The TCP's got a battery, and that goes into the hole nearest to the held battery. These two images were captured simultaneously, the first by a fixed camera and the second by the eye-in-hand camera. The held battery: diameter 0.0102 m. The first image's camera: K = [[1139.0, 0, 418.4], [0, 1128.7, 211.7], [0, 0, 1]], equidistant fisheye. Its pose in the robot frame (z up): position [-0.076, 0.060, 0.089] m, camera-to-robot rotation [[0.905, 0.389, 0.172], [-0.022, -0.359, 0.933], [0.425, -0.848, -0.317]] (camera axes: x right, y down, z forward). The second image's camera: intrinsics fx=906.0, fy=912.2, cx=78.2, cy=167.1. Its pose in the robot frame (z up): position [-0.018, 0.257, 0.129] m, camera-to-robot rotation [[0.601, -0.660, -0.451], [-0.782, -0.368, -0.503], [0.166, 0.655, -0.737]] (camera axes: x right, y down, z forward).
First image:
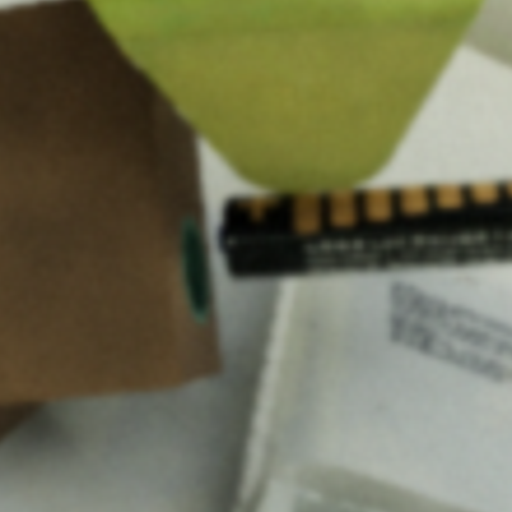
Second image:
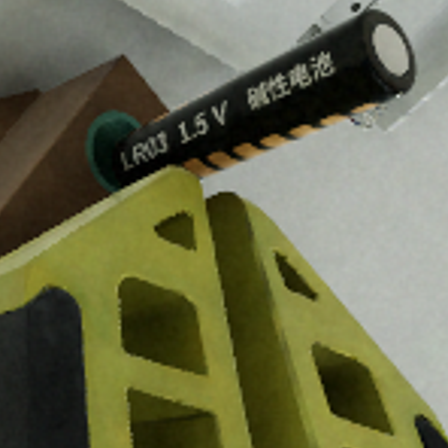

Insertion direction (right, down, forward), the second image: [-0.60, 0.21, 0.77]
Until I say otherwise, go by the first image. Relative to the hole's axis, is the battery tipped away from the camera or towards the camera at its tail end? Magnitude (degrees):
4° away
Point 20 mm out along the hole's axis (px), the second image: (216, 120)
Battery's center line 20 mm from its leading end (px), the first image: (385, 229)
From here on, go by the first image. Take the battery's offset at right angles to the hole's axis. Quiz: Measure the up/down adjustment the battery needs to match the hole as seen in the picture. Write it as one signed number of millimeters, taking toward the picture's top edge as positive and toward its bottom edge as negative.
-3.3 mm
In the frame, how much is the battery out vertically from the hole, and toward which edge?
3.3 mm, toward the top edge
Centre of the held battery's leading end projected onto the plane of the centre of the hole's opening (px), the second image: (117, 175)
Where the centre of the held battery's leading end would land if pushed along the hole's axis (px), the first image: (189, 242)
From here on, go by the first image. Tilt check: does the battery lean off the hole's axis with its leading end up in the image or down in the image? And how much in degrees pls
3° up
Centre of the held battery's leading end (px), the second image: (132, 170)
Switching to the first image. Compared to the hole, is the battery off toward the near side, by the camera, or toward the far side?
Toward the near side, 1.2 mm.
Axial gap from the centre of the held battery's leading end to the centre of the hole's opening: 3.6 mm
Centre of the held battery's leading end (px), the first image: (218, 239)
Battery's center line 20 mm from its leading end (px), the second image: (230, 124)
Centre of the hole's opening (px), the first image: (195, 269)
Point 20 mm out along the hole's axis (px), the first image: (358, 250)
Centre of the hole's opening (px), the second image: (121, 154)
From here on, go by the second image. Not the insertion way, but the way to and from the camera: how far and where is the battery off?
2.2 mm too close to the camera
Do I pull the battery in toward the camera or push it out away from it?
Push it out away from the camera, 2.2 mm.
